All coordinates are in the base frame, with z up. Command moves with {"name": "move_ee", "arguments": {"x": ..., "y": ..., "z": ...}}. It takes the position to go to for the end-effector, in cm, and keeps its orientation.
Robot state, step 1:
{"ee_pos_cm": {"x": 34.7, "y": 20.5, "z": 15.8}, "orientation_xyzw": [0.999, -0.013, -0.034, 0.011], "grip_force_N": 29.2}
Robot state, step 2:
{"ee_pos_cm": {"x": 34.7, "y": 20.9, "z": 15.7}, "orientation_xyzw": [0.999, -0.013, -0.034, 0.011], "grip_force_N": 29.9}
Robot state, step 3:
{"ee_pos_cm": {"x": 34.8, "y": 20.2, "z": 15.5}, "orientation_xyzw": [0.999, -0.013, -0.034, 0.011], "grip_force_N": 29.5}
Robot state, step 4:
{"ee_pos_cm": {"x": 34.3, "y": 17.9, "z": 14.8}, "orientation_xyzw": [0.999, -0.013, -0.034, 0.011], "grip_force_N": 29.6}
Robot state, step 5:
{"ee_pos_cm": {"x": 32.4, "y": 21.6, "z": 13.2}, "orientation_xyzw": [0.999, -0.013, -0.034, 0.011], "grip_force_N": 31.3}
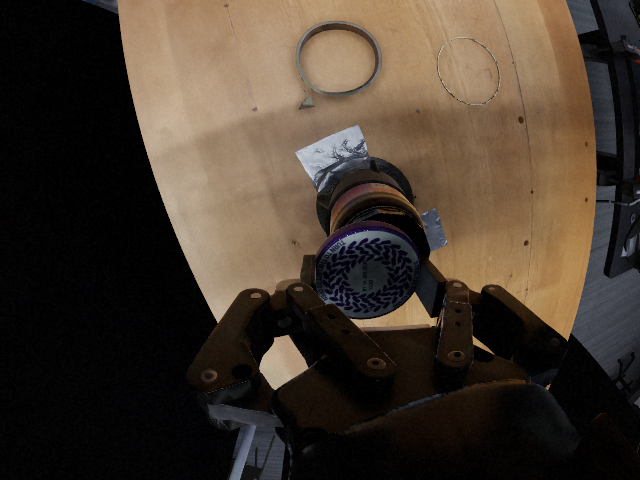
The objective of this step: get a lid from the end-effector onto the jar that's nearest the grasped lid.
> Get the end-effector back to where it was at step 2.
{"name": "move_ee", "arguments": {"x": 34.7, "y": 20.9, "z": 15.7}}
